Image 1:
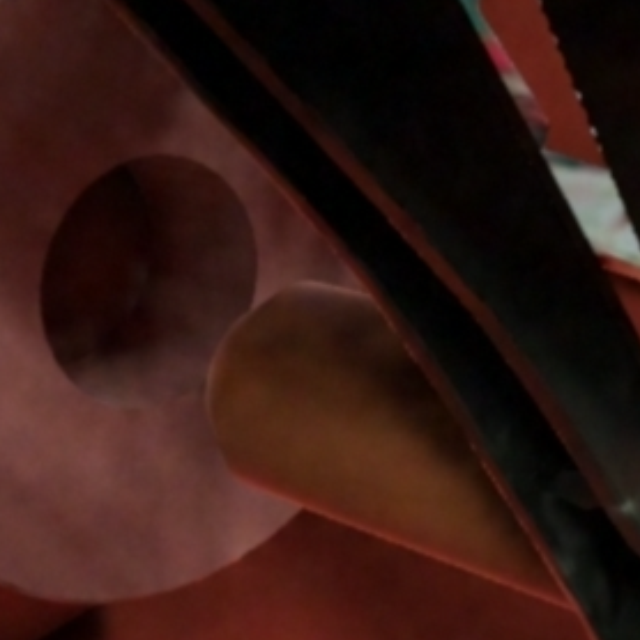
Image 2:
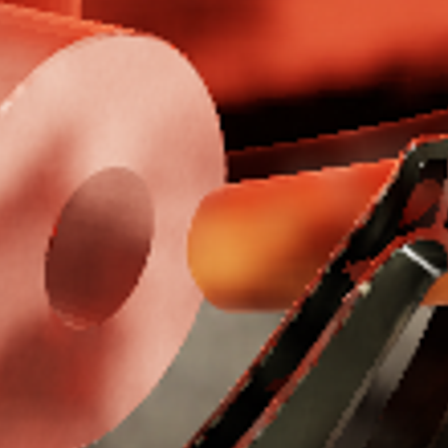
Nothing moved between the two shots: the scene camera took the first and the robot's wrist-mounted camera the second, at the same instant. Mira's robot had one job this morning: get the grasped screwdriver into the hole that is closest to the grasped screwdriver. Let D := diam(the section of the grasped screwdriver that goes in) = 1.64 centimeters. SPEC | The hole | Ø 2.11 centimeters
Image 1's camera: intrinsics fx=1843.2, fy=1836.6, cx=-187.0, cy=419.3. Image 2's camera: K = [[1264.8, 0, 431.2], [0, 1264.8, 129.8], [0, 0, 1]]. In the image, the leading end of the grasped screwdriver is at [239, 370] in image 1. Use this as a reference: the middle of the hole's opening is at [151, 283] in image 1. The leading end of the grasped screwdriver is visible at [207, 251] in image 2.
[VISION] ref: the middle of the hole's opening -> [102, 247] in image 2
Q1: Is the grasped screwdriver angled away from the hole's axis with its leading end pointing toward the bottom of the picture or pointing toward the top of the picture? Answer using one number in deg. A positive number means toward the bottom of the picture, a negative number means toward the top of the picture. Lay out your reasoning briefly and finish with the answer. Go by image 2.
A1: Leading end at [207, 251]
10 mm back along its center line: [270, 245]
If it were straight, that would be at [274, 270]
The difference has a component of 23.2 px toward the top of the picture
At about 8.25 px/mm, that's 23.2 / 8.25 = 2.8 mm
Its tail end leans asin(2.8 / 10) = 16° that way, so its leading end points toward the bottom of the picture
Answer: 16
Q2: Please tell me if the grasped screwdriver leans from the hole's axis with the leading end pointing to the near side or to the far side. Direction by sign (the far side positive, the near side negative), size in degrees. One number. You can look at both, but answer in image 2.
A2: 11
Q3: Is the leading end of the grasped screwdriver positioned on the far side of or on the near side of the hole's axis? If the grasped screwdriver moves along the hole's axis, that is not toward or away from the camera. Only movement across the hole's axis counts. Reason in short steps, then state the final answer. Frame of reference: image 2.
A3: Image 2: leading end at [207, 251], hole at [102, 247]
Image 1: leading end at [239, 370], hole at [151, 283]
Let g be the gap along the axis, d the offset away from image 2's camera, and s the offset downward in image 2
s ≈ -3.2 mm
In image 2 it looks 12.4 mm out along the axis: 0.81 g + 0.59 d + 0.01 s = 12.4
In image 1 it looks 8.3 mm out along the axis: 0.58 g - 0.43 d - 0.69 s = 8.3
Solving: g = 12.9 mm, d = 3.3 mm
Answer: Far side
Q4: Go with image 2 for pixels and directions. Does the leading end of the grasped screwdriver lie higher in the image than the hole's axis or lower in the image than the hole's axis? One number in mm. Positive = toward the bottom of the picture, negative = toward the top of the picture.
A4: -3.2
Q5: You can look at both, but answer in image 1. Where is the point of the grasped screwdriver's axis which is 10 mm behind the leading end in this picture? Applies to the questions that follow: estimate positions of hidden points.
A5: [354, 406]
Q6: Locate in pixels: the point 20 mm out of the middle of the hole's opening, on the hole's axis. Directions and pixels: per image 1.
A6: [308, 329]
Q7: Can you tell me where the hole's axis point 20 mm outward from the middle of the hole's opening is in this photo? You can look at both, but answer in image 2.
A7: [234, 286]
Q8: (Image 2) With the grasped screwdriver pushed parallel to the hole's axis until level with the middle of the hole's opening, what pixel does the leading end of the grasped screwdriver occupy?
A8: [125, 228]
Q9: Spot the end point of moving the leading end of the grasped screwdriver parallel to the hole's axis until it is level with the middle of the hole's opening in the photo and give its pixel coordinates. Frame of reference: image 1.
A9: [143, 338]
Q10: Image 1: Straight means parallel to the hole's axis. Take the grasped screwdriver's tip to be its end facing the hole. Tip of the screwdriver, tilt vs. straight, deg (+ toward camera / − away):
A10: 20°
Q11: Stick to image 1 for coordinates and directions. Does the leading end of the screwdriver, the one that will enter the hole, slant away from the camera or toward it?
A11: toward
